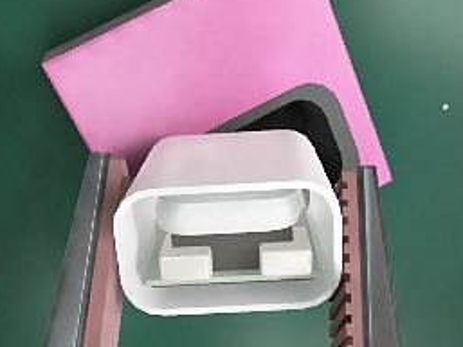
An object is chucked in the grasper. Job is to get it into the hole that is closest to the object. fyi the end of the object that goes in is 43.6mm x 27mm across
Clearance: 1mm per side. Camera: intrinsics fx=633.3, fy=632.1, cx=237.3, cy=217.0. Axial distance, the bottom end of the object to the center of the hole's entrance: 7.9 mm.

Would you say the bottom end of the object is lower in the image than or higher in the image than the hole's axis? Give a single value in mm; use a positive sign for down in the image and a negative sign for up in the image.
-0.8
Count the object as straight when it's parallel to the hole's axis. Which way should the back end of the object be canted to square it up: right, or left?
It should be canted right.
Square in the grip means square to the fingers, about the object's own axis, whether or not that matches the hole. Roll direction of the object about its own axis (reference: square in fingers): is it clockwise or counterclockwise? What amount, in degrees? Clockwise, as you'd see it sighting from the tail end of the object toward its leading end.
counterclockwise, 6°
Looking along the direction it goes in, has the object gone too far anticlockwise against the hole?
No
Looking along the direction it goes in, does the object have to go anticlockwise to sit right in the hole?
Yes
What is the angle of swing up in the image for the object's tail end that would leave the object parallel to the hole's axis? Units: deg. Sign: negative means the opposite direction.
2
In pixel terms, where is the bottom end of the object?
[232, 180]
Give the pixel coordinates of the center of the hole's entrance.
[262, 172]
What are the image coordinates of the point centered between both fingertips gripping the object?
[232, 178]
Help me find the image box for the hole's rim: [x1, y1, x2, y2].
[178, 99, 342, 242]
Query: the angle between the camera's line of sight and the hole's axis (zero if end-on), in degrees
22°
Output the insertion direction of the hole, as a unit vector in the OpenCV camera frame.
[-0.25, -0.32, 0.91]
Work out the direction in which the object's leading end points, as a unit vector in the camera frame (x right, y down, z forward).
[0.01, -0.36, 0.93]
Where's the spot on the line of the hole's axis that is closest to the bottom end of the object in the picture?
[271, 180]
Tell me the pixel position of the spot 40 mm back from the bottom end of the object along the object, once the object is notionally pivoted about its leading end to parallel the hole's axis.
[280, 231]
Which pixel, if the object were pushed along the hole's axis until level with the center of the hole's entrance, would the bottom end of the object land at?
[225, 172]
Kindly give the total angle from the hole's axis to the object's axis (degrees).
15°
